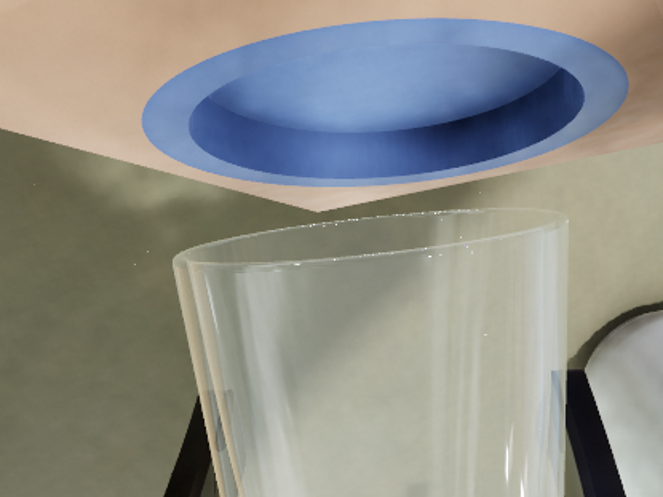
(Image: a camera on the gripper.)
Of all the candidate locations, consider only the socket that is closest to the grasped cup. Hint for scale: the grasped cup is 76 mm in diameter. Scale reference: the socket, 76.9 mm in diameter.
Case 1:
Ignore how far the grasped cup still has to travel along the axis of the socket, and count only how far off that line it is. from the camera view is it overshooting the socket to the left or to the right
to the left
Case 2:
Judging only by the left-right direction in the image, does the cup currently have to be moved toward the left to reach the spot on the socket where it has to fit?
No
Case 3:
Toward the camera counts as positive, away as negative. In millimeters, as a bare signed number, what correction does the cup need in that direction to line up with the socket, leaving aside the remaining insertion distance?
8.5
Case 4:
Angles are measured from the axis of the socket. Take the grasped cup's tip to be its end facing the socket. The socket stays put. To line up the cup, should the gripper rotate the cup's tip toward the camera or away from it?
Rotate the tip 15° away from the camera.
